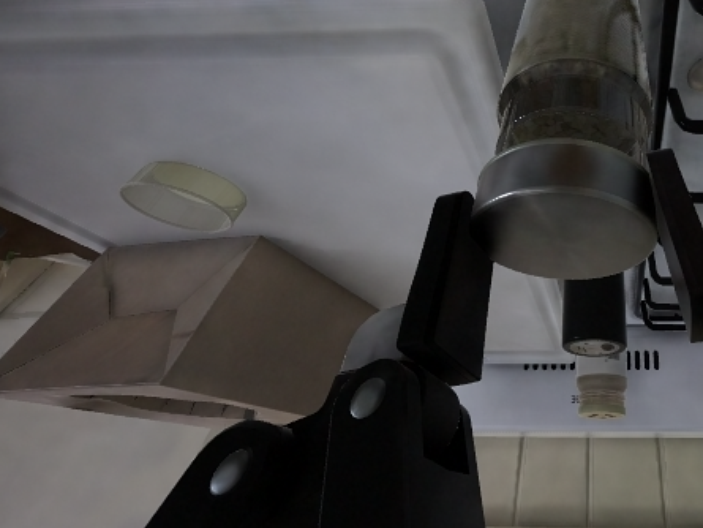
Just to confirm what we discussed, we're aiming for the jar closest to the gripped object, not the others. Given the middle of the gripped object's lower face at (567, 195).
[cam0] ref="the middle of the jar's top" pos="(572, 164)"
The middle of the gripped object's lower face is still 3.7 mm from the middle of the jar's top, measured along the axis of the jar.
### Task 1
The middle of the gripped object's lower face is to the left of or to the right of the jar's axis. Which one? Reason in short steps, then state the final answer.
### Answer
Leading end at (567, 195), jar at (572, 164)
Gap along the axis ≈ 3.7 mm
Pushed straight on, it lands at (568, 184)
Its miss has a component of 3.3 px left
Scale that way ≈ 3.86 px/mm
Offset = 3.3 / 3.86 = 0.9 mm
Answer: left
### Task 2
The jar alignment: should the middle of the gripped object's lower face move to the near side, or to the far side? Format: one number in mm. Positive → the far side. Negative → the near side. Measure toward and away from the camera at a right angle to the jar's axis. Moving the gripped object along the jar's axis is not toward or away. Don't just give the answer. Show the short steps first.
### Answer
Leading end at (567, 195), jar at (572, 164)
Gap along the axis ≈ 3.7 mm
Pushed straight on, it lands at (568, 184)
Its miss has a component of 19.8 px to the far side
Scale that way ≈ 2.39 px/mm
Offset = 19.8 / 2.39 = 8.3 mm
Answer: -8.3
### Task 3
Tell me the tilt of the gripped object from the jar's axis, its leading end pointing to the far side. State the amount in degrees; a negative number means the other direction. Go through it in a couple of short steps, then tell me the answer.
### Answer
If it were straight, the gripped object would be seen about 55° from end-on
It's seen about 56° from end-on
Its tail end leans 56 - 55 = 1° to the far side, so its leading end points to the near side
Answer: -1
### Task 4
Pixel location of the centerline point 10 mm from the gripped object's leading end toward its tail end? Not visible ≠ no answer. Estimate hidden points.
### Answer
(564, 229)
